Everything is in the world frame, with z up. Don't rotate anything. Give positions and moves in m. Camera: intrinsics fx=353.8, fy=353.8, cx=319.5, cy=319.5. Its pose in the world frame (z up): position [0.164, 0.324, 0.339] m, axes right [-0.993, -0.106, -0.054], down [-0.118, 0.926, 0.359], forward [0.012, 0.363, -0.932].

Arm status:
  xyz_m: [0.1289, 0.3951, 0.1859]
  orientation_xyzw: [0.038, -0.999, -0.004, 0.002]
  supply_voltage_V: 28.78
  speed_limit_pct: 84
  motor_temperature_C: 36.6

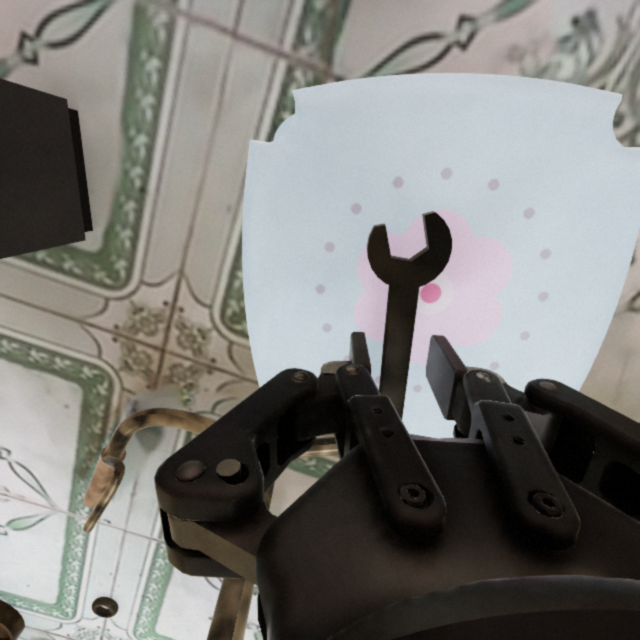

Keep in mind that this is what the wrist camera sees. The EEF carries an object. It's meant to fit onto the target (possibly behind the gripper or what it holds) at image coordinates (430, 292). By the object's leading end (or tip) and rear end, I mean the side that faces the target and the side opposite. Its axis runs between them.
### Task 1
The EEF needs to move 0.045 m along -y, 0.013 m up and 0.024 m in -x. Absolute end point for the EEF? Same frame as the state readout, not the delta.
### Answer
[0.1049, 0.3501, 0.1989]
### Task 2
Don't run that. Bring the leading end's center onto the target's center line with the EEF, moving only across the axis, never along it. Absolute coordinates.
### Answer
[0.1093, 0.3690, 0.1859]
